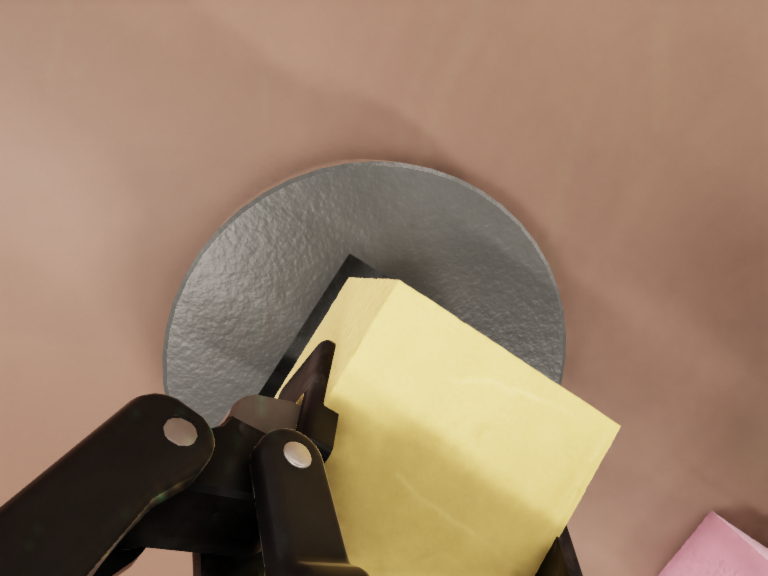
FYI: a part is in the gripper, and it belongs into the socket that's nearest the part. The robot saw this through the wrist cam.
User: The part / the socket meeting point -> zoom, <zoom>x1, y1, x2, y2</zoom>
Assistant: <zoom>90, 106, 560, 576</zoom>
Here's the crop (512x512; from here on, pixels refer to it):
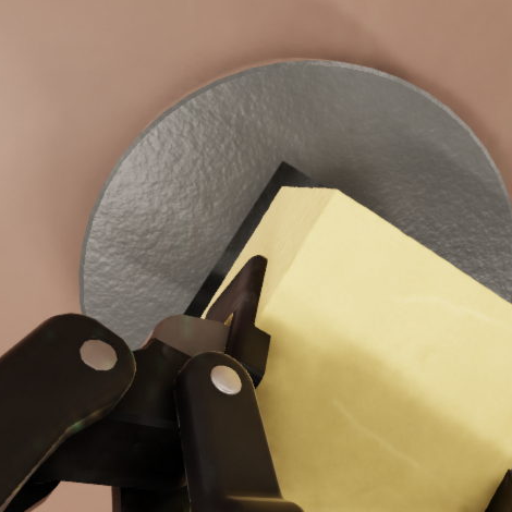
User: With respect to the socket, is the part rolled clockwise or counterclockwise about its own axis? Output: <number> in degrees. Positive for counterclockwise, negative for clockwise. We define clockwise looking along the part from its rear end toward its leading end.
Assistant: -1
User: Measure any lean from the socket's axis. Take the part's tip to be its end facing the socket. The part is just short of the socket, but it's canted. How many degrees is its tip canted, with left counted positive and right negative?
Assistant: +8°
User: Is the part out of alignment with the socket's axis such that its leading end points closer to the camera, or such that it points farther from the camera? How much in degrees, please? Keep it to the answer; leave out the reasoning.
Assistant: 10 degrees farther
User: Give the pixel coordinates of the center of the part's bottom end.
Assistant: [317, 331]
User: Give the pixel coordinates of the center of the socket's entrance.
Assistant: [312, 287]
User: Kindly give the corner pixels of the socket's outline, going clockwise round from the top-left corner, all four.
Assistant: [282, 160], [437, 257], [338, 400], [179, 319]
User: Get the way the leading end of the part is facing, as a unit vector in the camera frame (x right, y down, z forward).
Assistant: [-0.24, -0.02, 0.97]
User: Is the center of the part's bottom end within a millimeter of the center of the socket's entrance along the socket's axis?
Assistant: no
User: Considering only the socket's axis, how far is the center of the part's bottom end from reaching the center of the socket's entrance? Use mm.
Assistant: 31.1 mm
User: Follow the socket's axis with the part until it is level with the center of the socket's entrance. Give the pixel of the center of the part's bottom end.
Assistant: [302, 289]
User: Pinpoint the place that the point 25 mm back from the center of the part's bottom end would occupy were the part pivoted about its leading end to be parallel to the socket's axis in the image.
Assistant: [334, 377]
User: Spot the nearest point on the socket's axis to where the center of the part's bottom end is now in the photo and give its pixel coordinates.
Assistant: [329, 329]
